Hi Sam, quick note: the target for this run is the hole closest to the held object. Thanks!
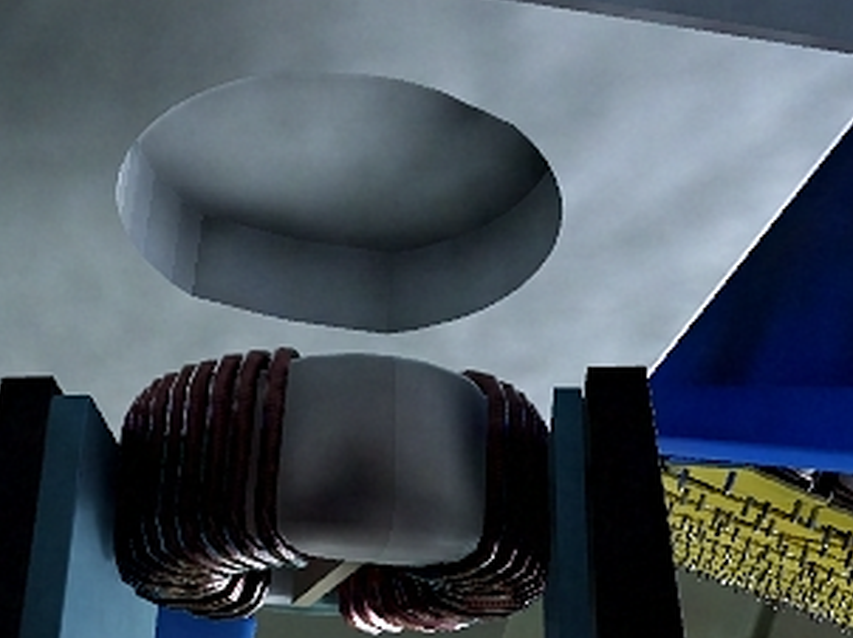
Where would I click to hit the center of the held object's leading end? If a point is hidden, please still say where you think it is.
(335, 409)

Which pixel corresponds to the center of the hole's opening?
(336, 221)

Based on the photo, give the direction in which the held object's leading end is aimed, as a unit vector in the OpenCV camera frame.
[0.05, -0.96, 0.29]

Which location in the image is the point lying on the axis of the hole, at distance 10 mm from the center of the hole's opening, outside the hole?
(328, 311)

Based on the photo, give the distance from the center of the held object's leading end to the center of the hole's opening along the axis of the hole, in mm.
20 mm

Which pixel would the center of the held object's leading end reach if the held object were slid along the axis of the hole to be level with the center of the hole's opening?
(349, 219)

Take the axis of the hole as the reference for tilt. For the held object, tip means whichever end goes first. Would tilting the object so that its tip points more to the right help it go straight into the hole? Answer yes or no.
yes

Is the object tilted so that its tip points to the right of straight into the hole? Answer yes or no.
no

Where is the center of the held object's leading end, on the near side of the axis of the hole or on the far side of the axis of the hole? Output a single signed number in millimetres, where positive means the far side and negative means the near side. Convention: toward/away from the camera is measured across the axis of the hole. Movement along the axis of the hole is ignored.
0

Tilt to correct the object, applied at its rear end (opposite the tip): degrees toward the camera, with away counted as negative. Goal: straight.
8°

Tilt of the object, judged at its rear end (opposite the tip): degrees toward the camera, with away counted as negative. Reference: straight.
-8°
